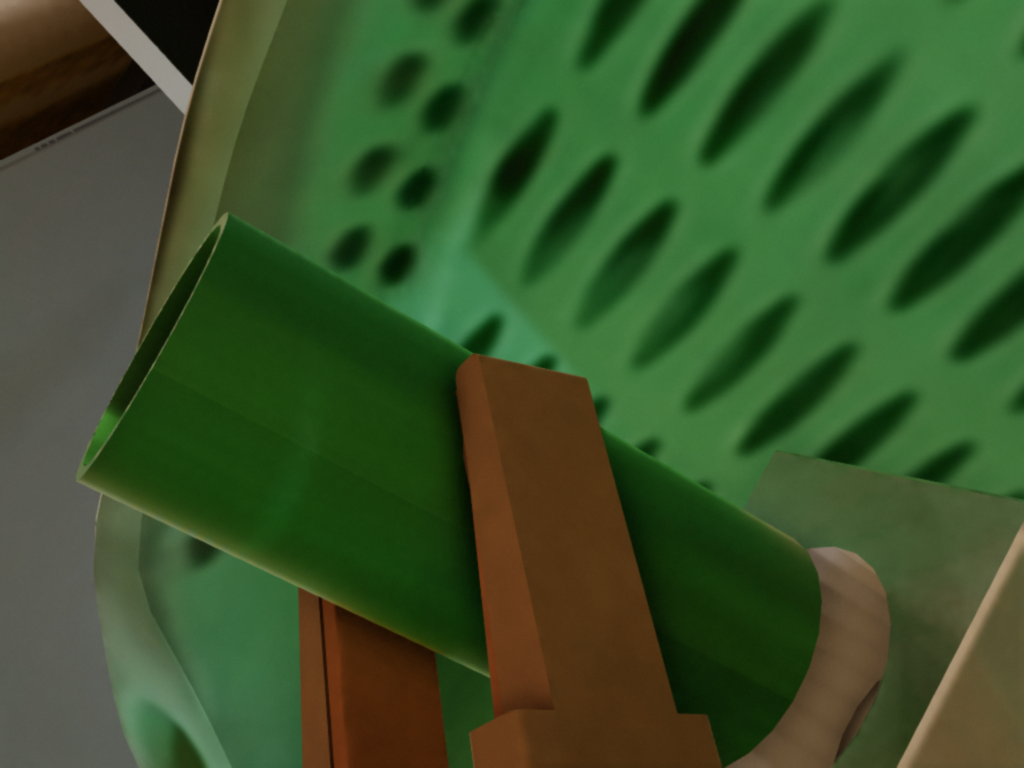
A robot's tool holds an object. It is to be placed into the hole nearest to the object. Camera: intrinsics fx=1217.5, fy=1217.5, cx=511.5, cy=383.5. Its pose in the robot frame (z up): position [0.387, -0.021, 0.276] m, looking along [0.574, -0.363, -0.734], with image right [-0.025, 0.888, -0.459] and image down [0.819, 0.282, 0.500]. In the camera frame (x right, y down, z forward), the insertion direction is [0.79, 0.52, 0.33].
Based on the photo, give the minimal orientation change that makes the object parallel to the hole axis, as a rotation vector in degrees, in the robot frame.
[1, -2, -2]
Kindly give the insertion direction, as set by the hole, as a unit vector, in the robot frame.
[0.59, 0.73, -0.35]
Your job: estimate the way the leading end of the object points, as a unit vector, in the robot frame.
[0.55, 0.74, -0.38]
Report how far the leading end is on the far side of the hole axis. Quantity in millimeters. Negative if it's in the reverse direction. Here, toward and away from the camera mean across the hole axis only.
4.2
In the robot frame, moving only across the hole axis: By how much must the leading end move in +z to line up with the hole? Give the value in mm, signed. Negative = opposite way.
2.0
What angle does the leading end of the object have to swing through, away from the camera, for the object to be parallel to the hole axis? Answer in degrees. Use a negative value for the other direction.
0
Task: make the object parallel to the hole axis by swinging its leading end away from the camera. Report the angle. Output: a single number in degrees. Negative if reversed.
0
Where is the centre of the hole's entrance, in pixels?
[779, 671]
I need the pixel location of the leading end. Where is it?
[730, 648]
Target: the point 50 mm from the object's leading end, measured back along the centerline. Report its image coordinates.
[373, 460]
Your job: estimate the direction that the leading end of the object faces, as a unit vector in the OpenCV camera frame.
[0.82, 0.47, 0.33]
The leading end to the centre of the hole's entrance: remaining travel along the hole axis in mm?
4.7 mm
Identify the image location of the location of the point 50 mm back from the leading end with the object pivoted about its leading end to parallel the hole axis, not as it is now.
[386, 439]
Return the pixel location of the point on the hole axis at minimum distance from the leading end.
[750, 653]
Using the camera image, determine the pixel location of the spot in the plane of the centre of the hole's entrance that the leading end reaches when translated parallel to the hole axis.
[758, 665]
